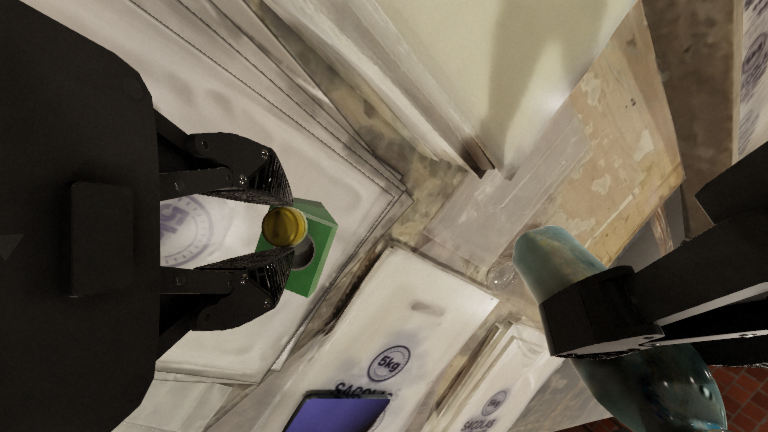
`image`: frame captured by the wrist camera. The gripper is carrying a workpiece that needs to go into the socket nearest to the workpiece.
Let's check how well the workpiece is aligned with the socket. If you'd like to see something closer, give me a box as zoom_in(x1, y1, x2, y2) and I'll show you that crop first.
zoom_in(210, 140, 340, 270)
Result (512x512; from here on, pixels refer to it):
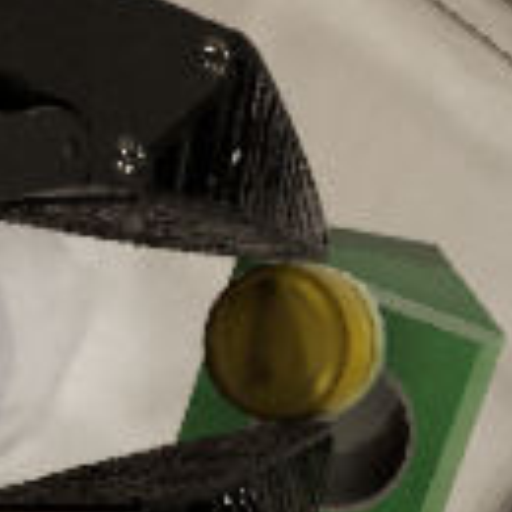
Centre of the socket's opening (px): (332, 430)
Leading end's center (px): (311, 342)
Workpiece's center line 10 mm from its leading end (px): (285, 342)
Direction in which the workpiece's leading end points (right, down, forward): [0.12, 0.03, 0.99]
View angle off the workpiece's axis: 26 degrees
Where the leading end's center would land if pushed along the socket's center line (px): (319, 340)

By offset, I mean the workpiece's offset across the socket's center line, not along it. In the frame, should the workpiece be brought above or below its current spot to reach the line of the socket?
Below

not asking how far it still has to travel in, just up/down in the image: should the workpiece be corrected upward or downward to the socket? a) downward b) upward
a

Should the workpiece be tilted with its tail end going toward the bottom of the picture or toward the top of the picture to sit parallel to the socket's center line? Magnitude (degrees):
Down, 5 degrees

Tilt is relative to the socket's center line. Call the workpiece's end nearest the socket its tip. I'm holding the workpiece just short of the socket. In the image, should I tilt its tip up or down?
Up

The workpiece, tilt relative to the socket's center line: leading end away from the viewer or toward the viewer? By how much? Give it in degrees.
Toward, 1 degree
